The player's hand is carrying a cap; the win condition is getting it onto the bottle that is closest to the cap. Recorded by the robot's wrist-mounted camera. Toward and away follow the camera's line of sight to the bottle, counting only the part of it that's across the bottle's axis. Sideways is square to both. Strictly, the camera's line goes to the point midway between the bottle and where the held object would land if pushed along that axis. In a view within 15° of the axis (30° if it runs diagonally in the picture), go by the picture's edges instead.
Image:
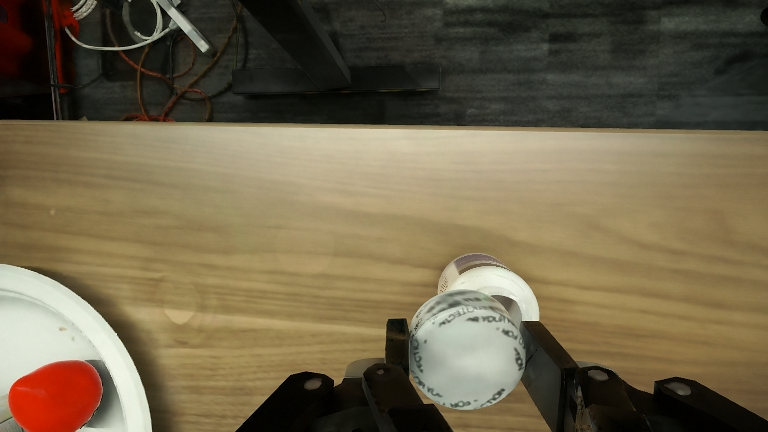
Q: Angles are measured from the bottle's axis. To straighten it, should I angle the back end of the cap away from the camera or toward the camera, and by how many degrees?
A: Toward the camera, 13 degrees

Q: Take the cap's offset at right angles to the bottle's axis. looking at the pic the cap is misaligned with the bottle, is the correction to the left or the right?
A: to the right

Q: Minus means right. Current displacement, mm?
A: 14.7 mm

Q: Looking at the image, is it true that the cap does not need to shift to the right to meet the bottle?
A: No

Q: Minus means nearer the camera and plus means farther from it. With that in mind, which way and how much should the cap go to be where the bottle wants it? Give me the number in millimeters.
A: +10.7 mm

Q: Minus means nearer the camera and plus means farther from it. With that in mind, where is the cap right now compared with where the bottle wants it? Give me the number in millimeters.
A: -10.7 mm

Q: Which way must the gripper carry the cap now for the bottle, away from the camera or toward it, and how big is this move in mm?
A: Away from the camera, 10.7 mm.
